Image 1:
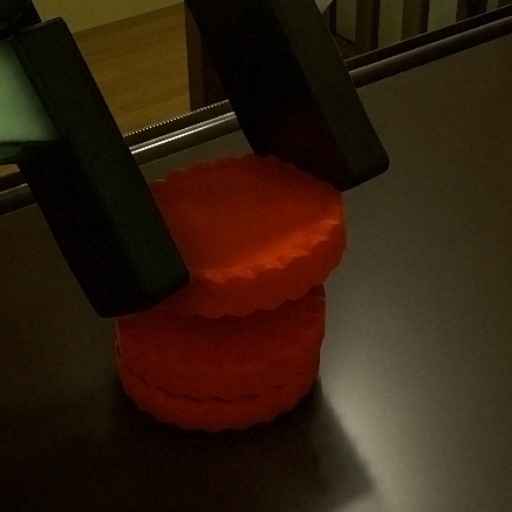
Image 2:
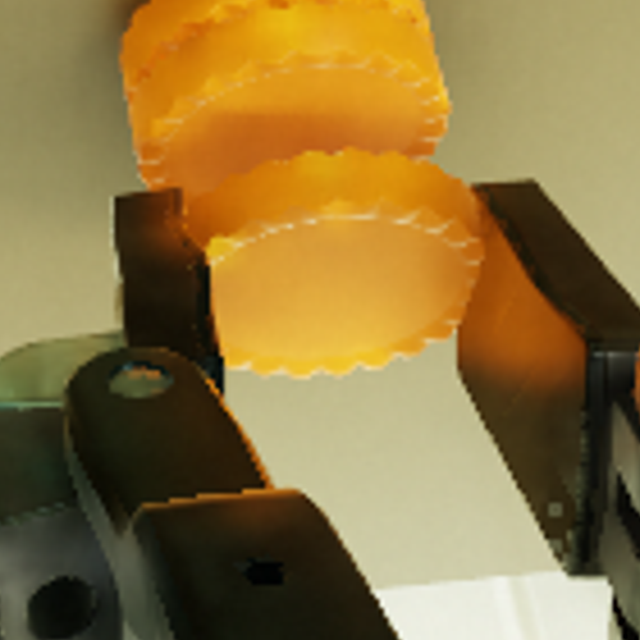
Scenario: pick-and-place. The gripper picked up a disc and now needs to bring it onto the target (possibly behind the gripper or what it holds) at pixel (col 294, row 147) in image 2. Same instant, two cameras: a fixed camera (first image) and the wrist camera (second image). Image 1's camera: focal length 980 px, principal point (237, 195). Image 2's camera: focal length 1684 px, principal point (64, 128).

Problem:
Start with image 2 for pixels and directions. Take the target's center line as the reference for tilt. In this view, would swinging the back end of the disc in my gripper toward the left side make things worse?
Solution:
Yes

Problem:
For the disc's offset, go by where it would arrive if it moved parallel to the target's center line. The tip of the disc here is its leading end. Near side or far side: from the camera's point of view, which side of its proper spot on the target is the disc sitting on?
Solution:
Far side

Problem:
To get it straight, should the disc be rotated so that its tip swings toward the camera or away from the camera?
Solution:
Toward the camera

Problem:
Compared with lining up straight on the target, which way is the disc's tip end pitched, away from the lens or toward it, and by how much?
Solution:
Away from the lens, 5°

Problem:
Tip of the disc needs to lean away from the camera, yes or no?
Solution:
No
